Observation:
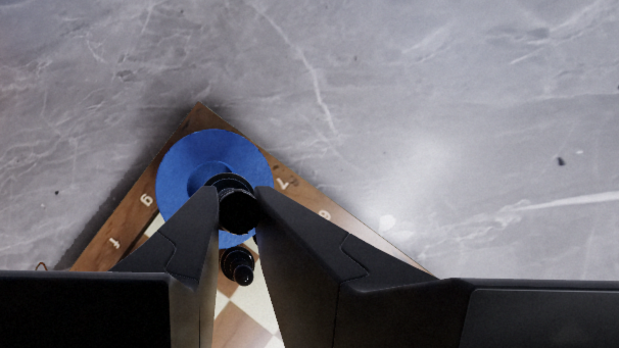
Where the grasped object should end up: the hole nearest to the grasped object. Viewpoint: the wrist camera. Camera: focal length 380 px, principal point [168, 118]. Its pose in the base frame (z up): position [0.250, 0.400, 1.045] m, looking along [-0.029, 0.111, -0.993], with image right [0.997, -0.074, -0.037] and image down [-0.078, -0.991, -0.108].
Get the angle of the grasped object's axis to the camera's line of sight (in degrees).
9
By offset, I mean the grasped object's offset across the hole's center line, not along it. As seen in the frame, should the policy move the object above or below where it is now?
Above
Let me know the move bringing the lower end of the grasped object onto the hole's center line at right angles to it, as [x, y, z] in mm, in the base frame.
[-1.8, 2.4, 0.0]
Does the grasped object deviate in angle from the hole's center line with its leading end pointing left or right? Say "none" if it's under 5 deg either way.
none
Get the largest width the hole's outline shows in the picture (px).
56
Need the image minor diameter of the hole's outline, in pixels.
55
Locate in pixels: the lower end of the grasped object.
[226, 200]
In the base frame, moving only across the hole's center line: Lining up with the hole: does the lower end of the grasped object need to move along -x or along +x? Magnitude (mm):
1.8 mm -x
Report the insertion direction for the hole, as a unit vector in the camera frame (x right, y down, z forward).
[0.04, 0.11, 0.99]
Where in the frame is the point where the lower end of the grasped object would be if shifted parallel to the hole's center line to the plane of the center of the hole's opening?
[219, 194]
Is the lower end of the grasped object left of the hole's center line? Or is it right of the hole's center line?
Right
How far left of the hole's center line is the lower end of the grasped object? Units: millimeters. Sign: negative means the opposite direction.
-2.0
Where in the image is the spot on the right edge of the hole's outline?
[242, 188]
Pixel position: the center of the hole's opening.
[214, 188]
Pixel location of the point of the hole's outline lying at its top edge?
[213, 160]
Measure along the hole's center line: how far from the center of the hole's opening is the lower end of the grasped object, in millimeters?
Can't tell exactly when looking along the axis: probably 20 to 36 mm. A side view would help.
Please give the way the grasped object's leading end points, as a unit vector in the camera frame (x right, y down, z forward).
[0.04, 0.11, 0.99]
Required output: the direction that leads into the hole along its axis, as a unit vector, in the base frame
[0.00, 0.00, -1.00]
